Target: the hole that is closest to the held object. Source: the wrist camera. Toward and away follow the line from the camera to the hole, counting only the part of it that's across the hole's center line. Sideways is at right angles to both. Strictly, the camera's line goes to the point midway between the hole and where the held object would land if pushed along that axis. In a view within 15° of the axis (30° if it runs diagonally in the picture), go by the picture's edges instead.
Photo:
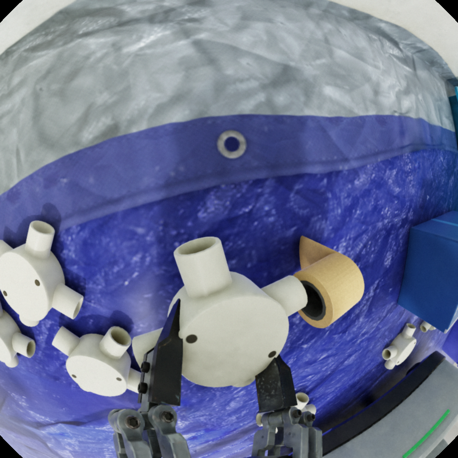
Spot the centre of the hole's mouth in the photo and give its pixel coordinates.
[309, 301]

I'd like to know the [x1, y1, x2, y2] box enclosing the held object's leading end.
[286, 275, 307, 306]

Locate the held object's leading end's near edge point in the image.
[304, 286]

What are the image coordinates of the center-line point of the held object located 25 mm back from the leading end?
[265, 307]

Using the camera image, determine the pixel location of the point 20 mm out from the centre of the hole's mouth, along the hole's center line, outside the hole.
[286, 314]

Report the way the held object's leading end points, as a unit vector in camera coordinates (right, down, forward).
[0.91, -0.31, 0.28]

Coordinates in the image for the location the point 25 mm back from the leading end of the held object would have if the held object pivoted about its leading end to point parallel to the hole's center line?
[266, 307]

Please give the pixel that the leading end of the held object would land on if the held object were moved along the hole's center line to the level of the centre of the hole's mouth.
[301, 288]

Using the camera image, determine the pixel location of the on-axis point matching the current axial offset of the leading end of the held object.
[304, 303]

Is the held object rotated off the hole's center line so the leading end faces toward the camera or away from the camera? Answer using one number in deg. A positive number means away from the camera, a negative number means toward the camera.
-5

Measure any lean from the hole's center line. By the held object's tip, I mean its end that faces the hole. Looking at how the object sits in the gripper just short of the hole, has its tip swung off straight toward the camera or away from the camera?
Its tip has swung 5° toward the camera.

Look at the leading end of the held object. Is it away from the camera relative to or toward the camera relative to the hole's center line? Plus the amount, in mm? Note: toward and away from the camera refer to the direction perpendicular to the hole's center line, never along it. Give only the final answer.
1 mm away

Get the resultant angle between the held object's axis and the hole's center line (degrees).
5
